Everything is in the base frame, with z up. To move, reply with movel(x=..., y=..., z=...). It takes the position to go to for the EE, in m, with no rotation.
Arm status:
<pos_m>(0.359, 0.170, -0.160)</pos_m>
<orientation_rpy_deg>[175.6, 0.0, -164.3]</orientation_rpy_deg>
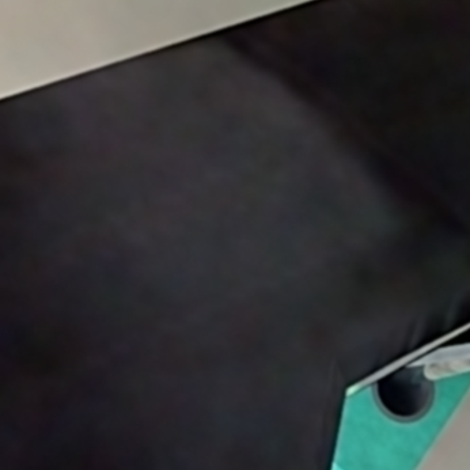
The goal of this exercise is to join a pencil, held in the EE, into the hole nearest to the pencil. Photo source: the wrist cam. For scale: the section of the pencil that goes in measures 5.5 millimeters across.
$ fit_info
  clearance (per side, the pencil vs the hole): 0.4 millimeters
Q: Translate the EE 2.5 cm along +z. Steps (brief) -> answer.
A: Now at (0.359, 0.170, -0.160)
Move by (0.000, 0.000, 0.025)
x: 0.359 + 0.000 = 0.359
y: 0.170 + 0.000 = 0.170
z: -0.160 + 0.025 = -0.135
So: movel(x=0.359, y=0.170, z=-0.135)
